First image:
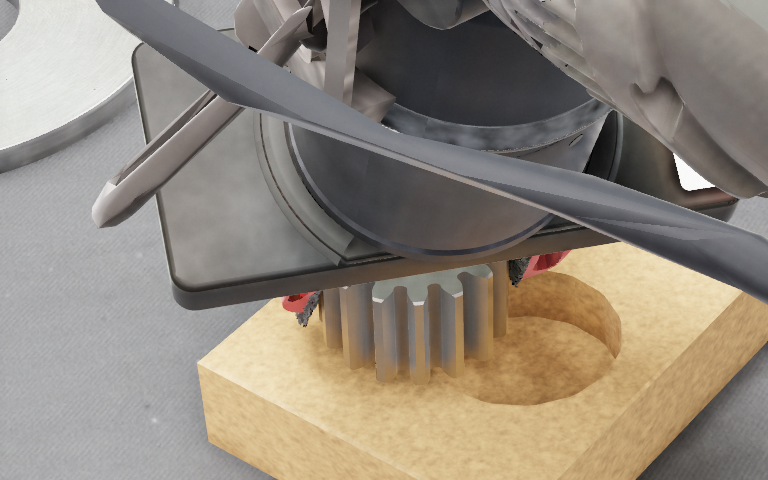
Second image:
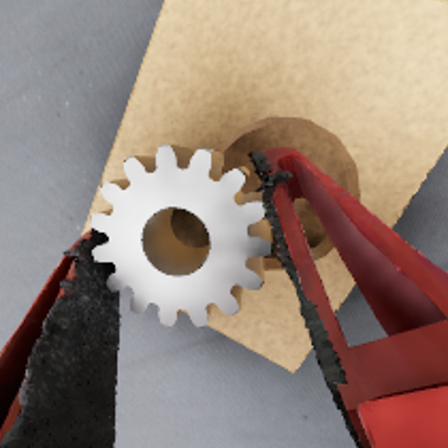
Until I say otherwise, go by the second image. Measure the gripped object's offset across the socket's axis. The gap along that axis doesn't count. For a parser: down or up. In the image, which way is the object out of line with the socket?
down

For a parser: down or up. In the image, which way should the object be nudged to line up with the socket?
up

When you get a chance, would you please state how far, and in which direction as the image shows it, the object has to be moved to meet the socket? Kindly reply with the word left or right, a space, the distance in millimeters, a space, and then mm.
right 22.4 mm

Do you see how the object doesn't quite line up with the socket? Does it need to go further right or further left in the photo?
It needs to go further right.

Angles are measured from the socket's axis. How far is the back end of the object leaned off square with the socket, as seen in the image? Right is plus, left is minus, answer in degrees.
2.0°

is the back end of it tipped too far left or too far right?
right

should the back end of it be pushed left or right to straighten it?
left

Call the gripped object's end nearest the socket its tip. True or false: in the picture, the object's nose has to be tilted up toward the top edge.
False
